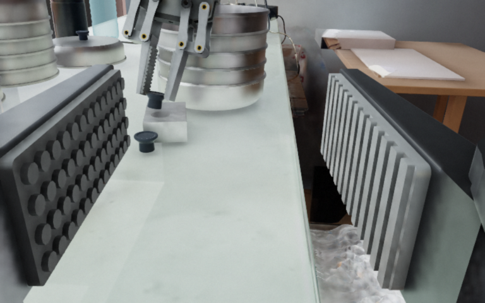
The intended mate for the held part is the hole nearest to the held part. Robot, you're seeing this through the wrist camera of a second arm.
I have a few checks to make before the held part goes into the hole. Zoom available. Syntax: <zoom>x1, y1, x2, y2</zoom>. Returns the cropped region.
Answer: <zoom>110, 60, 210, 160</zoom>
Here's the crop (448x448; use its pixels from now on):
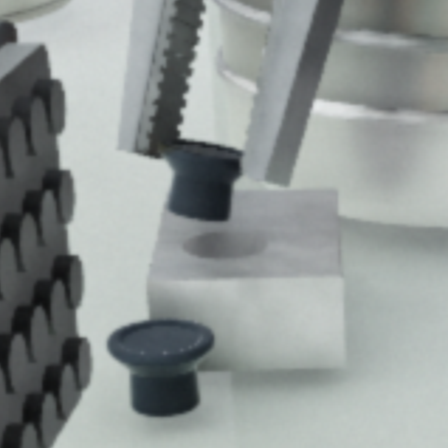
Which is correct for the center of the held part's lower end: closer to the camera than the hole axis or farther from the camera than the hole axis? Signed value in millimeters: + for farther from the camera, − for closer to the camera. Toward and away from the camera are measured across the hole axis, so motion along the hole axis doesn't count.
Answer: 9.1
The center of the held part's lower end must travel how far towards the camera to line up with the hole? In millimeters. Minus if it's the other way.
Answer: 9.1
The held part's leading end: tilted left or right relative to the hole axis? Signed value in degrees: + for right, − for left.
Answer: -12
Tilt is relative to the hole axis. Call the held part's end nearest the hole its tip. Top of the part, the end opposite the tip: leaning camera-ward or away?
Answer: Away
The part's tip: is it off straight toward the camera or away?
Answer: Toward, by 8°.
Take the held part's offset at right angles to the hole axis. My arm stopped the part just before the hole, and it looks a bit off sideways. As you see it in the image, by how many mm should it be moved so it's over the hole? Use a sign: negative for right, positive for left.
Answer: -6.4 mm
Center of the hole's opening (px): (225, 244)
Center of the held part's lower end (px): (197, 214)
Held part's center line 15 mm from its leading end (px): (206, 156)
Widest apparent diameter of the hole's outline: 86 px
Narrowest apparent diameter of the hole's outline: 28 px
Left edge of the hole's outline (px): (182, 246)
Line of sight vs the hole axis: 71 deg
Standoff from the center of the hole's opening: 5.4 mm
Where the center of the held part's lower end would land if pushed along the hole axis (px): (199, 234)
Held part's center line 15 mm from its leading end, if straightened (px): (194, 157)
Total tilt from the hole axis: 14 deg
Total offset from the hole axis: 11.1 mm
